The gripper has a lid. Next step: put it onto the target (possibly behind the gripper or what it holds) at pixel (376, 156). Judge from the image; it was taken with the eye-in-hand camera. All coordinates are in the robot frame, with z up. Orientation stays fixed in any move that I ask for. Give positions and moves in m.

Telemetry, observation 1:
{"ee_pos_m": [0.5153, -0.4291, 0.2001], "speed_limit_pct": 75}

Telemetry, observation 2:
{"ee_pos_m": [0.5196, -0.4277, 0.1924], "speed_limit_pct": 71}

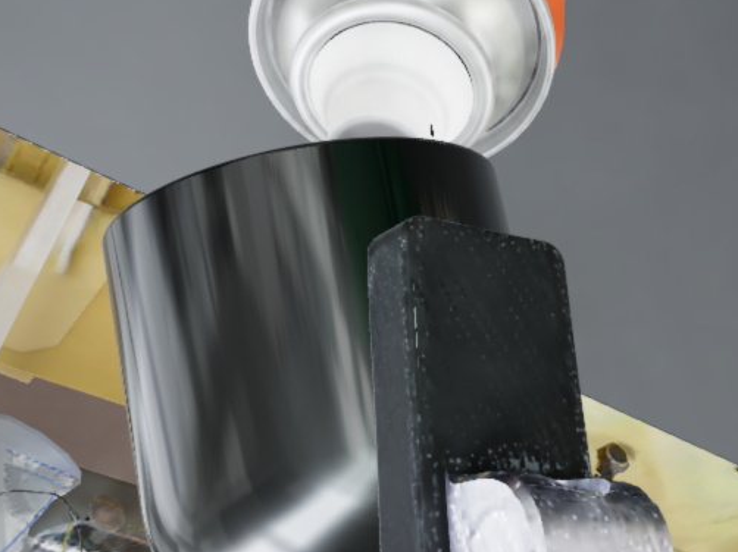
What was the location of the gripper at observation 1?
[0.5153, -0.4291, 0.2001]

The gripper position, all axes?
[0.5196, -0.4277, 0.1924]

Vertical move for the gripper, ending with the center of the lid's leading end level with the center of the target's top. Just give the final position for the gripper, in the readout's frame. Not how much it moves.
[0.5196, -0.4277, 0.1773]
